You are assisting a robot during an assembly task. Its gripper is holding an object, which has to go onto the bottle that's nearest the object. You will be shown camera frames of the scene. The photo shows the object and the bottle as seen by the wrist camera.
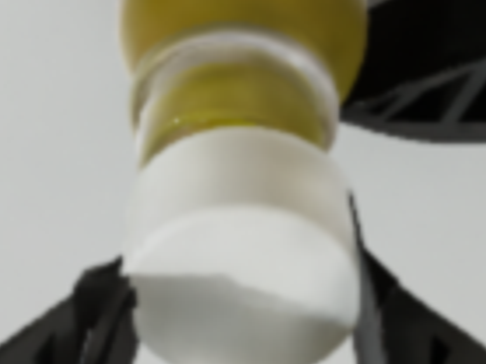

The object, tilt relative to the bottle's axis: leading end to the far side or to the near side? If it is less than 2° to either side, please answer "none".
far side
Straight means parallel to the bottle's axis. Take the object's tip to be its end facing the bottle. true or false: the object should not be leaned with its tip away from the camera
true
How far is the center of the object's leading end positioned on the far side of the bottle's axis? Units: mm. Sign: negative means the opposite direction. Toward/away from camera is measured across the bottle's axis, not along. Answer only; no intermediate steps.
-3.0
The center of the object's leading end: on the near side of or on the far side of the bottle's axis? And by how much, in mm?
near side, 3.0 mm
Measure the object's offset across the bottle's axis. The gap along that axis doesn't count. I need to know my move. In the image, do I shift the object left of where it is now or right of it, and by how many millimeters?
Left of it, 2.1 mm
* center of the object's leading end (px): (244, 219)
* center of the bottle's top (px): (232, 185)
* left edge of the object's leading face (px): (127, 212)
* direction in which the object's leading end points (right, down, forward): [-0.06, -0.68, 0.73]
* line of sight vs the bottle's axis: 43.0°
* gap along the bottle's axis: 9.7 mm
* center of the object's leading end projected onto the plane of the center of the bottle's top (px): (247, 171)
